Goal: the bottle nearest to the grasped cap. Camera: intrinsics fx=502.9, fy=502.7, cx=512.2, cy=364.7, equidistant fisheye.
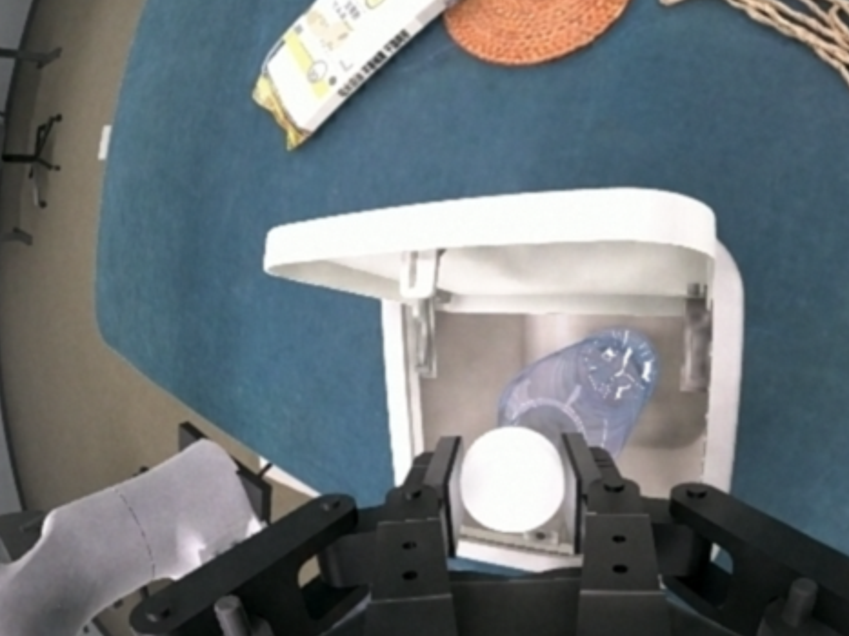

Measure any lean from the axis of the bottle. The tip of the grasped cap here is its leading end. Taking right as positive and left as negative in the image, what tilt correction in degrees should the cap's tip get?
22°

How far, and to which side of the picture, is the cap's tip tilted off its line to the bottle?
22° to the left

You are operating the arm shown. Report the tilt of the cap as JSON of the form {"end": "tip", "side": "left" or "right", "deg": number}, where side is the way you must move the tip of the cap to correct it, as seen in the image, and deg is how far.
{"end": "tip", "side": "right", "deg": 22}
